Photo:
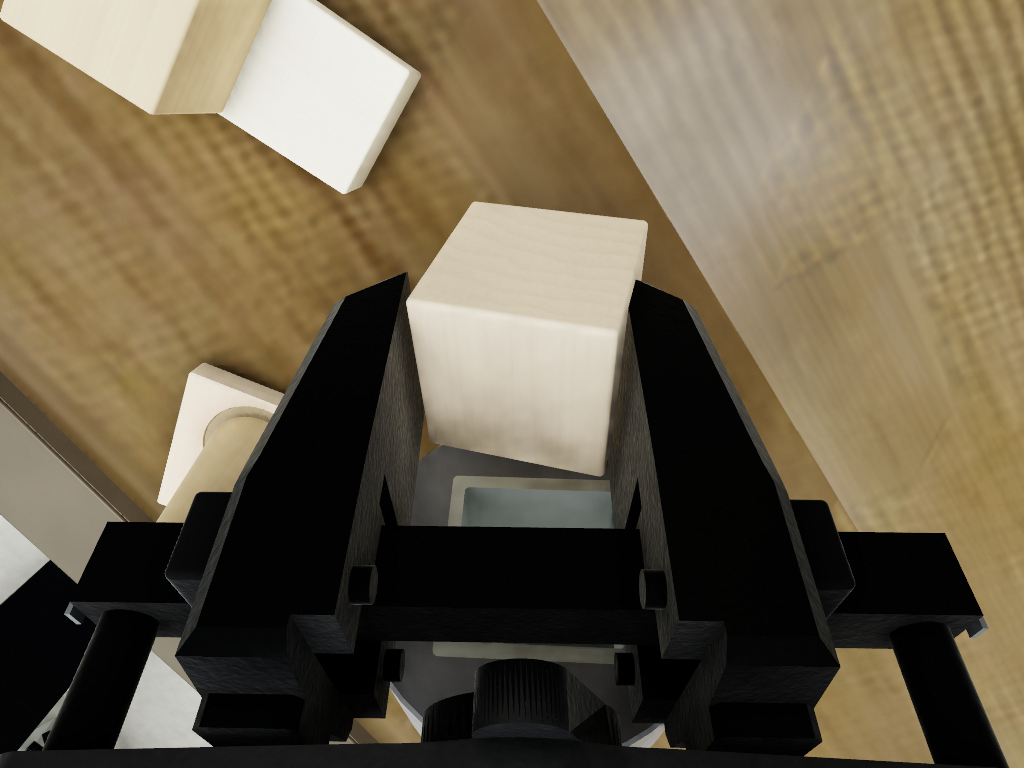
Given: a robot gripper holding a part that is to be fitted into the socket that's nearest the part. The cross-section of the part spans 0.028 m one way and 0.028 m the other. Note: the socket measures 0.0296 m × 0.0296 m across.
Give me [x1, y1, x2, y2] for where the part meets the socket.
[240, 160, 810, 730]
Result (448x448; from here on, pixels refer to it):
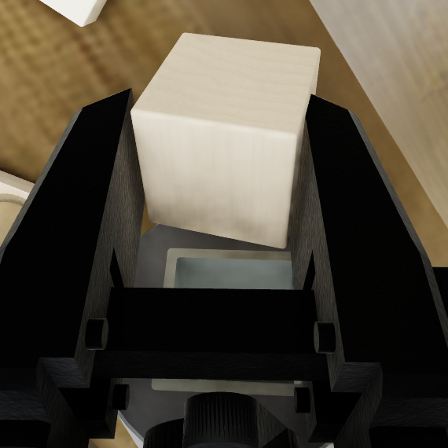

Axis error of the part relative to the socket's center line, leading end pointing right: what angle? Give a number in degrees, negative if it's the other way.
0.6

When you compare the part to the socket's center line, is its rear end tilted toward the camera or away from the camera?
Away

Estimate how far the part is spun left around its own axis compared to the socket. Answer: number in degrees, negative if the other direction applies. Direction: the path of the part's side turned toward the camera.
13.0

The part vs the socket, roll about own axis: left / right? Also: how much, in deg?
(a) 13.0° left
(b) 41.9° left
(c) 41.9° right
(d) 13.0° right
a

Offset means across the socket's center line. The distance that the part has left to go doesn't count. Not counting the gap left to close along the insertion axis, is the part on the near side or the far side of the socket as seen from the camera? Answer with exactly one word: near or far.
far

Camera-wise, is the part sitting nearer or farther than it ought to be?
farther

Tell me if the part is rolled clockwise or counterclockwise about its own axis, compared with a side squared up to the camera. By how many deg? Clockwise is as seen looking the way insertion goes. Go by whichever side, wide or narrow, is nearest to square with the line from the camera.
14.9° clockwise

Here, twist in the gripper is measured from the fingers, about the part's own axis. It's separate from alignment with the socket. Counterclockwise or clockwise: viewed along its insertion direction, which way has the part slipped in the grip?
It has slipped clockwise in the grip.

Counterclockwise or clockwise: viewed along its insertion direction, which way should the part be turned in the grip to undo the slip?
It should be turned counterclockwise in the grip.
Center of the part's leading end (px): (232, 188)
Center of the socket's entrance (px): (234, 315)
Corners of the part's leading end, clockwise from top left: (190, 138), (308, 157), (285, 251), (148, 223)
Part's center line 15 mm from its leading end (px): (232, 133)
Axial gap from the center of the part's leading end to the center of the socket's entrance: 25.2 mm
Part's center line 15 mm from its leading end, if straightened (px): (233, 140)
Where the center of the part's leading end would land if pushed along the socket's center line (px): (232, 248)
